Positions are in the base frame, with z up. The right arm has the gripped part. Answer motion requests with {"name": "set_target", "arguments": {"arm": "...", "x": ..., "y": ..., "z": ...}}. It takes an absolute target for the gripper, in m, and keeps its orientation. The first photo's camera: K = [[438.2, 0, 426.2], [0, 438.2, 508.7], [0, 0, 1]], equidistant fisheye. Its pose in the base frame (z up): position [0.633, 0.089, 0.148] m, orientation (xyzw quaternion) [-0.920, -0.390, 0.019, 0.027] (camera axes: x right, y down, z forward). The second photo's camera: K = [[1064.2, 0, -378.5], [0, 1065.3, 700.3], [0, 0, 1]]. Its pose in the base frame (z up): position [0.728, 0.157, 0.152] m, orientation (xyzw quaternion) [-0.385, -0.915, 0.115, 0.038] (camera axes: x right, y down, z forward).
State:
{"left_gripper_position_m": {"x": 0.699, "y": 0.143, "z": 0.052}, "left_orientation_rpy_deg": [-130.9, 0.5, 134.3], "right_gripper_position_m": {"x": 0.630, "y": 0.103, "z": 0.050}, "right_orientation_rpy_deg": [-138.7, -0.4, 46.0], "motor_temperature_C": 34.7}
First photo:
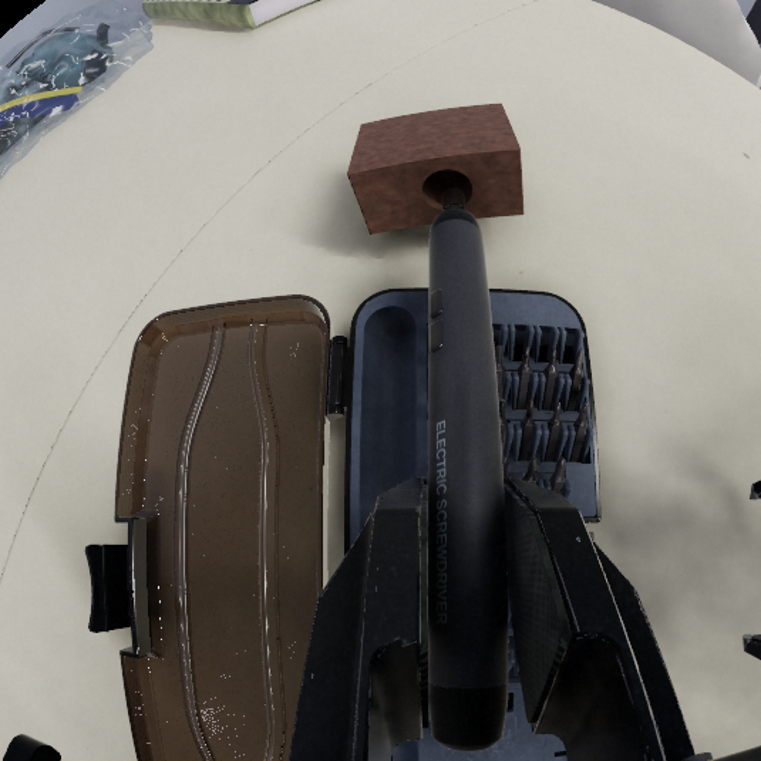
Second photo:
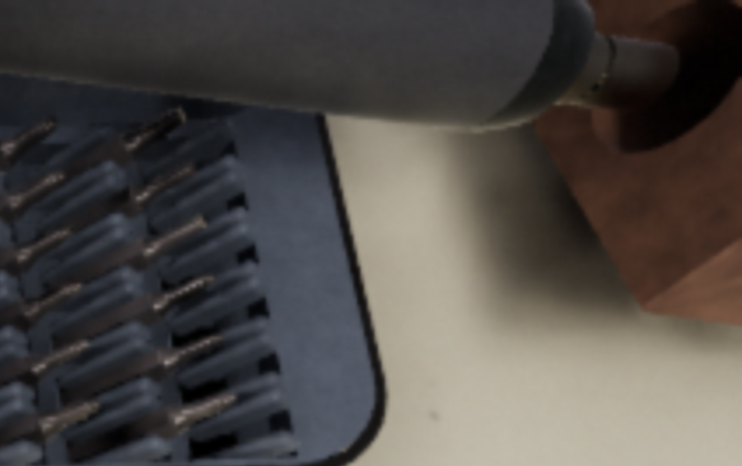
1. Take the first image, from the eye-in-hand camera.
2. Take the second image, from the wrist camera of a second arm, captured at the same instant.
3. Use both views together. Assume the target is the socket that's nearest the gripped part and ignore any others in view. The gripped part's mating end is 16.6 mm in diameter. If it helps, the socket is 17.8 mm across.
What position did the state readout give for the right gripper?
{"x": 0.630, "y": 0.103, "z": 0.050}

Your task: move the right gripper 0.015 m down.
{"name": "set_target", "arguments": {"arm": "right", "x": 0.630, "y": 0.103, "z": 0.035}}
